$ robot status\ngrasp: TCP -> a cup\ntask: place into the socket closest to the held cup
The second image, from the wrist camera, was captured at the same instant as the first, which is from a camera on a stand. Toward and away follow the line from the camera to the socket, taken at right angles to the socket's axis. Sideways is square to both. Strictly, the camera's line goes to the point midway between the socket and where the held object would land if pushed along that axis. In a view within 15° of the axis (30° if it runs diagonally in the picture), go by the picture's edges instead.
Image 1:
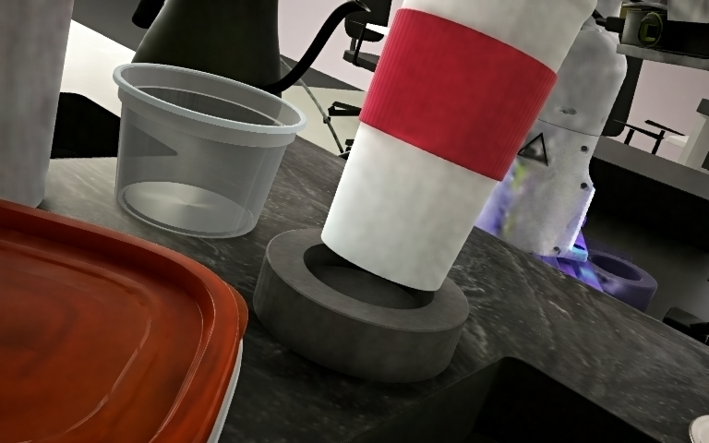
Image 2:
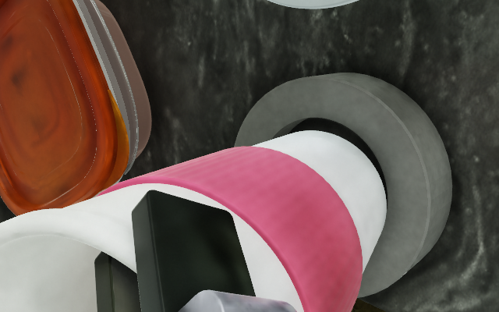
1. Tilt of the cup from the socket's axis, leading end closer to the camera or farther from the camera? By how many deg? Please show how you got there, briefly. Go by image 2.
Leading end at (315, 199)
50 mm back along its center line: (273, 236)
If it were straight, that would be at (252, 229)
The difference has a component of 14.8 px closer to the camera
At about 1.89 px/mm, that's 14.8 / 1.89 = 7.8 mm
Its back end leans asin(7.8 / 50) = 9° that way, so its leading end points farther from the camera
=> farther, 9 degrees

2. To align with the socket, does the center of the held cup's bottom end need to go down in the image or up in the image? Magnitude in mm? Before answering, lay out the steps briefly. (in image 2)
Leading end at (315, 199), socket at (318, 190)
Gap along the axis ≈ 7.5 mm
Pushed straight in, it lands at (323, 196)
Its miss has a component of 7.3 px down in the image
Scale that way ≈ 2.07 px/mm
Offset = 7.3 / 2.07 = 3.5 mm
=> up, 3.5 mm

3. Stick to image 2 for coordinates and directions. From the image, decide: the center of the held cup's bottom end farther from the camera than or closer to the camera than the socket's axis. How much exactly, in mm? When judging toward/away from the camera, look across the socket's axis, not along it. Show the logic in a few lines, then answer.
Image 2: leading end at (315, 199), socket at (318, 190)
Image 1: leading end at (379, 262), socket at (369, 273)
Let g be the gap along the axis, d the offset away from image 2's camera, and s the offset downward in image 2
s ≈ 3.5 mm
In image 2 it looks 3.0 mm out along the axis: 0.56 g + 0.83 d - 0.01 s = 3.0
In image 1 it looks 7.7 mm out along the axis: 0.92 g - 0.38 d + 0.06 s = 7.7
Solving: g = 7.5 mm, d = -1.4 mm
=> closer, 1.4 mm

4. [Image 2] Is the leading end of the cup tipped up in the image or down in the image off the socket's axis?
up

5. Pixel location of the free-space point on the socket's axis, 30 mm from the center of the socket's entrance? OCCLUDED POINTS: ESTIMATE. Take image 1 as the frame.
(386, 222)

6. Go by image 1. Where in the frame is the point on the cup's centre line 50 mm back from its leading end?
(418, 174)

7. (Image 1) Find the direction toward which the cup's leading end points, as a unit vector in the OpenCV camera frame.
[-0.39, 0.91, 0.16]

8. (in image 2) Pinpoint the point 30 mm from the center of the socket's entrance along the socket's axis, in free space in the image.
(284, 205)

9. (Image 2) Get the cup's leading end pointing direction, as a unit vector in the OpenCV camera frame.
[0.44, -0.22, 0.87]

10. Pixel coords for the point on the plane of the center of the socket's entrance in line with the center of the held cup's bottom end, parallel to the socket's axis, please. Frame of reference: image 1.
(375, 274)
